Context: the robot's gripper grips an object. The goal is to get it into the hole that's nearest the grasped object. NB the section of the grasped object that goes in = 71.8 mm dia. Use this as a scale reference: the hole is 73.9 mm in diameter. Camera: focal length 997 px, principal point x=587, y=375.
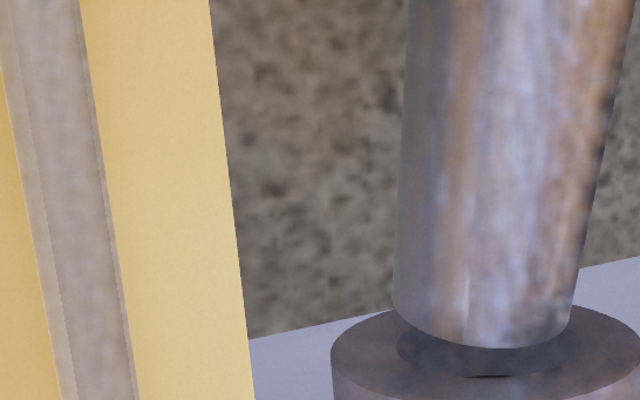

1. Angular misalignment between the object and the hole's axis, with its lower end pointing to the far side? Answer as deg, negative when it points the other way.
8
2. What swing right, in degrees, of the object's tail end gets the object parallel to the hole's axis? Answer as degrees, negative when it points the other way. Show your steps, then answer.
Lower end at x=481, y=306
50 mm back along its center line: x=497, y=187
If it were straight, that would be at x=478, y=180
The difference has a component of 18.5 px right
At about 2.67 px/mm, that's 18.5 / 2.67 = 6.9 mm
Its tail end leans asin(6.9 / 50) = 8° that way, so its lower end points left
Answer: -8
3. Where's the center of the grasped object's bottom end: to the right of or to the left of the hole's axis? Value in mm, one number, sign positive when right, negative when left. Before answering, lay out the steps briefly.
Lower end at x=481, y=306, hole at x=489, y=342
Gap along the axis ≈ 14.8 mm
Pushed straight in, it lands at x=481, y=341
Its miss has a component of 7.4 px left
Scale that way ≈ 2.49 px/mm
Offset = 7.4 / 2.49 = 3.0 mm
Answer: -3.0
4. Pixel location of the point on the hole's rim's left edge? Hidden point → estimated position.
x=396, y=344
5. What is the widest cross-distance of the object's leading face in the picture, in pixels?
178
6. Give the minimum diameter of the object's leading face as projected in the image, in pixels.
78
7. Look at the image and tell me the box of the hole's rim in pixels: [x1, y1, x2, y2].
[396, 313, 580, 377]
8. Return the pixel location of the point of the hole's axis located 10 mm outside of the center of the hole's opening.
x=488, y=319
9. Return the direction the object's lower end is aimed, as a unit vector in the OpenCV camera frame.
[-0.17, 0.86, 0.48]
